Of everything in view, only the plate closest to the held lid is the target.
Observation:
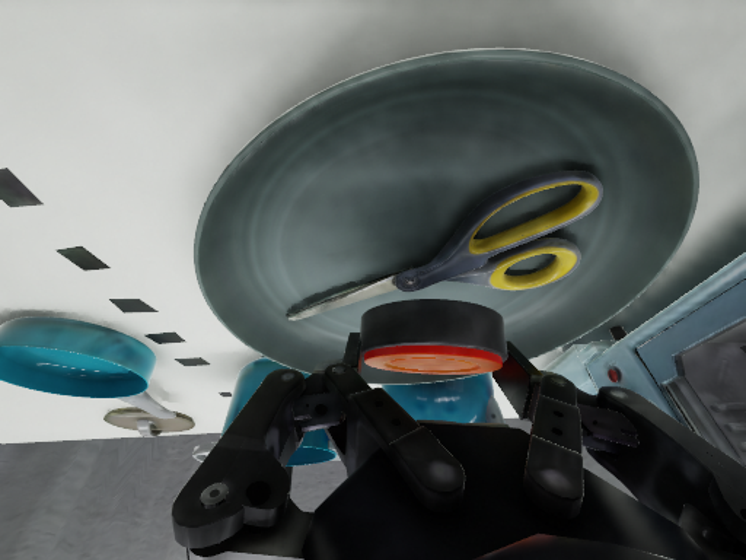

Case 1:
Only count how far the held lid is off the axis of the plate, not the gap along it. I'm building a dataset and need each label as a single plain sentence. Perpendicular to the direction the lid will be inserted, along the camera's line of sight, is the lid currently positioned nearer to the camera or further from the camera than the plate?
It is positioned nearer to the camera.
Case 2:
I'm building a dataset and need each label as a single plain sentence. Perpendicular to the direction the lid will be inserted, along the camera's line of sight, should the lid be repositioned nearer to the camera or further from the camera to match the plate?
It should be repositioned further from the camera.
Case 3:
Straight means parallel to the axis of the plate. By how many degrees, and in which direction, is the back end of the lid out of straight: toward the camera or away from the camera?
14.3°, away from the camera
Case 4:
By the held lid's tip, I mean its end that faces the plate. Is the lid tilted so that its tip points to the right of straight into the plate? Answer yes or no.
yes
